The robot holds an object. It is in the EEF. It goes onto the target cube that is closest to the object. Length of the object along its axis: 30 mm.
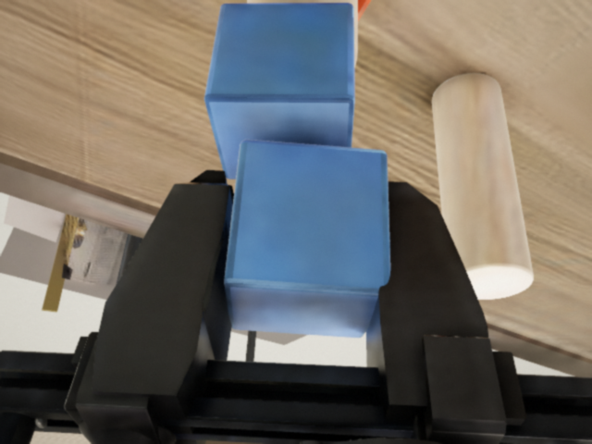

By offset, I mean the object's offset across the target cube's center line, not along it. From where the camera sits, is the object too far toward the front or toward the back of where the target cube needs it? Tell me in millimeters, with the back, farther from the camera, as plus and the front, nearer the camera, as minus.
+5.3 mm

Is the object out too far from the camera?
Yes

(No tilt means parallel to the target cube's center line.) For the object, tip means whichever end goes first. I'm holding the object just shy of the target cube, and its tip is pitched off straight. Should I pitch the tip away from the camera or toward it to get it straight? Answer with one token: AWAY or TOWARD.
AWAY

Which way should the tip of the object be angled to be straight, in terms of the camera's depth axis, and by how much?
Away from the camera, 4°

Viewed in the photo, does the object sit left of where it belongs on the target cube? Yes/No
No

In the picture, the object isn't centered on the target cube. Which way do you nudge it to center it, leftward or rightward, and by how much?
Leftward, 5.9 mm

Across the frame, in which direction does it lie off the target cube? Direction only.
right

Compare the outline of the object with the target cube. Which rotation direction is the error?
Clockwise

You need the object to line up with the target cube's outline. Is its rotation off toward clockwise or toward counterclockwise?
It's off toward clockwise.

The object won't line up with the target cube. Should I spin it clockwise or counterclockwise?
Spin it 6° counterclockwise.

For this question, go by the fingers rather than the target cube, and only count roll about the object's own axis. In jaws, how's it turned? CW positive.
+5°
